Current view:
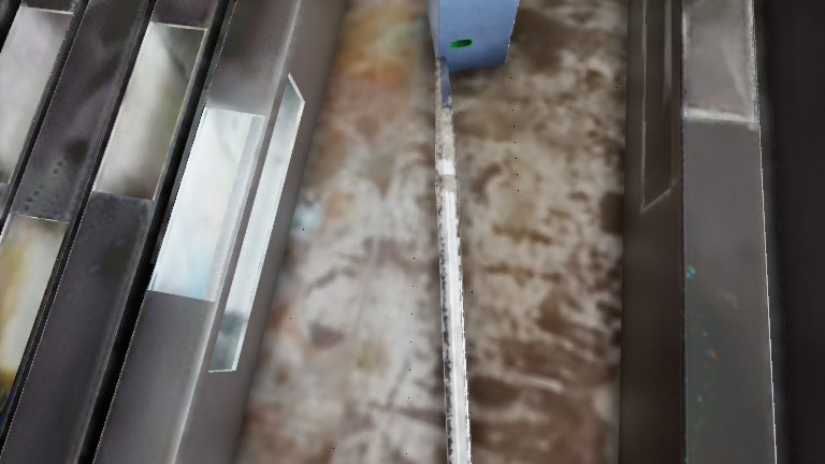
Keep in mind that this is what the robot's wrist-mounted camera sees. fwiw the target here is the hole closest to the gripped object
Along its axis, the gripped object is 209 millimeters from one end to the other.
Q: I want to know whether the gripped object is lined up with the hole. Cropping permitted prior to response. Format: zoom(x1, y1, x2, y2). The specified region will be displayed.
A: zoom(370, 0, 490, 120)
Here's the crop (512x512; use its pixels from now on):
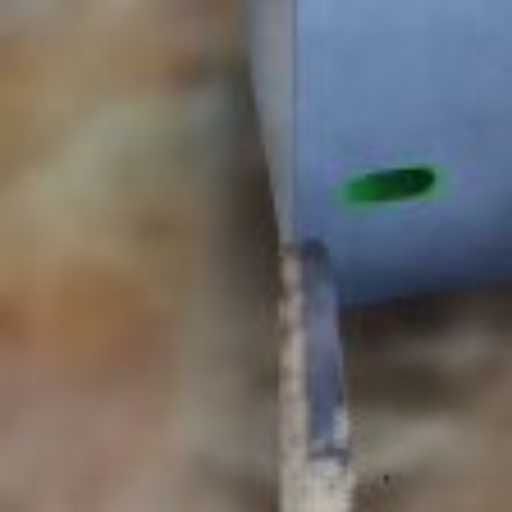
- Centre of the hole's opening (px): (391, 185)
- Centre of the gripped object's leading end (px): (306, 242)
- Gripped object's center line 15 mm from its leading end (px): (313, 410)
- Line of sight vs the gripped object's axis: 51 degrees
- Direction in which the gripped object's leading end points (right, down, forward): [-0.02, -0.94, 0.34]
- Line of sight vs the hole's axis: 56 degrees
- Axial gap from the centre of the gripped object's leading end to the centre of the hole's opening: 0.002 m
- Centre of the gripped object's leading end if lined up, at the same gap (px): (396, 212)
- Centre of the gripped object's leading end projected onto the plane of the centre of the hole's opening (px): (301, 215)

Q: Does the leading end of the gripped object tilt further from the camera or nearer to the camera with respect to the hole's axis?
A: Further

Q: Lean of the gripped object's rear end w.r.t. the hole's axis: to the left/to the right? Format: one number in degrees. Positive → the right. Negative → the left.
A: -6

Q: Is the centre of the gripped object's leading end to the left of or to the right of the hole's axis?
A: Left

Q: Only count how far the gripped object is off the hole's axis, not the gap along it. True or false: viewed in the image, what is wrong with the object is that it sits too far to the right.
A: False

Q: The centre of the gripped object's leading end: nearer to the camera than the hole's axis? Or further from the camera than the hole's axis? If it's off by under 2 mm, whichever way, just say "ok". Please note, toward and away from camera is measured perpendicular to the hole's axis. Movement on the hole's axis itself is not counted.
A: ok

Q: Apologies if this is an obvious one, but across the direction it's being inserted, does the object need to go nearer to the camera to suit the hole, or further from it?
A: nearer
